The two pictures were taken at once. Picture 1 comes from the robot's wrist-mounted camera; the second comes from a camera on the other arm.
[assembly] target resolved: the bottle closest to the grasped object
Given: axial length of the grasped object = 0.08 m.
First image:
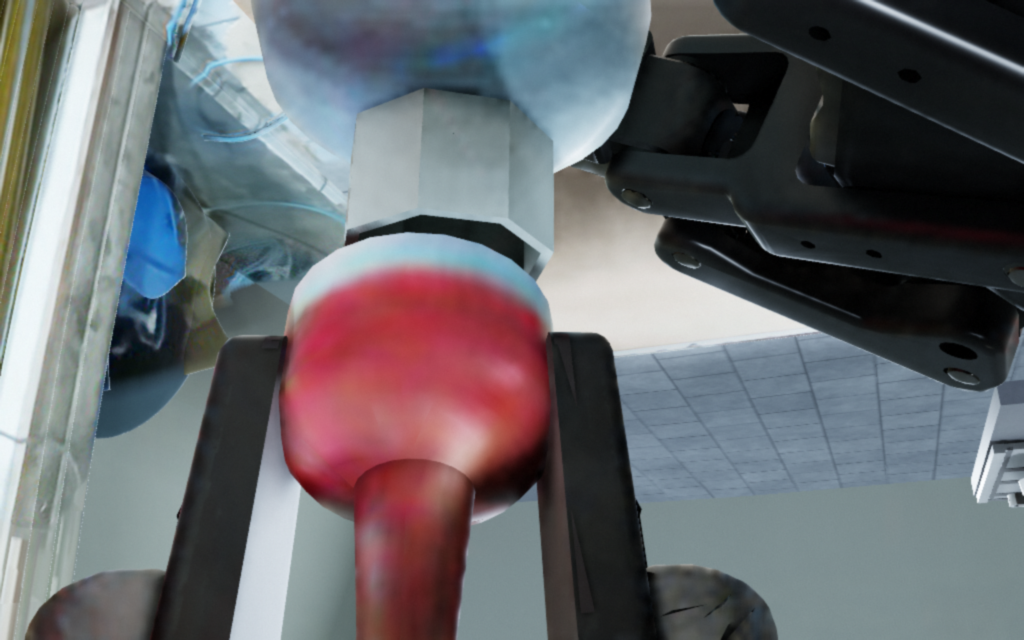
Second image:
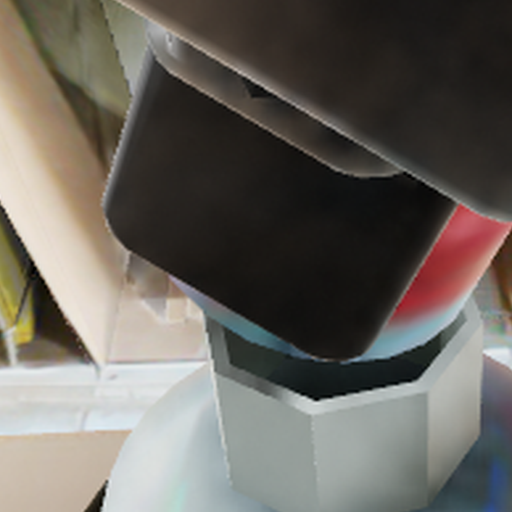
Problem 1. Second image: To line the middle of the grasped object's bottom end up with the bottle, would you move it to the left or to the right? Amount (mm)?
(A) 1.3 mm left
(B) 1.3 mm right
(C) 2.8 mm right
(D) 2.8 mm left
B
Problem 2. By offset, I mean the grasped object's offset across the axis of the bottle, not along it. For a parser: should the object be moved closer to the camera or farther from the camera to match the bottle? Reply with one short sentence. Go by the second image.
It should be moved closer to the camera.
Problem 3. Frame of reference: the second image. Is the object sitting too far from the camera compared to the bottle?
Yes
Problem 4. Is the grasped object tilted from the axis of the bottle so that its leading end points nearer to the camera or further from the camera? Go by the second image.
further
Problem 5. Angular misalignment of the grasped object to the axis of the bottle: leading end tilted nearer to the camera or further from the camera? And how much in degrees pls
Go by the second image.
12° further
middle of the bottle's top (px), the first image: [445, 260]
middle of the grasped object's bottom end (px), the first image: [422, 329]
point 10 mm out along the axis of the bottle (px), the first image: [442, 339]
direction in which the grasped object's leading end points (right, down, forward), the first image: [-0.03, -0.71, 0.70]
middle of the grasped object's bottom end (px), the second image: [319, 217]
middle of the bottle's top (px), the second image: [340, 307]
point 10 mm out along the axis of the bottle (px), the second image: [335, 221]
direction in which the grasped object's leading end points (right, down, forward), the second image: [-0.41, 0.64, 0.65]
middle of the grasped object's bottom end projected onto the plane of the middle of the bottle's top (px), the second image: [324, 283]
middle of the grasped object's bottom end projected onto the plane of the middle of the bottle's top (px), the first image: [424, 269]
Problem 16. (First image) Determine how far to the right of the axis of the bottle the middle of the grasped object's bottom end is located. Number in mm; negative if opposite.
-2.4
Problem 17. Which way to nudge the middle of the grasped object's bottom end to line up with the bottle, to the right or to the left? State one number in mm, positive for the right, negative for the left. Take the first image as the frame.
+2.4
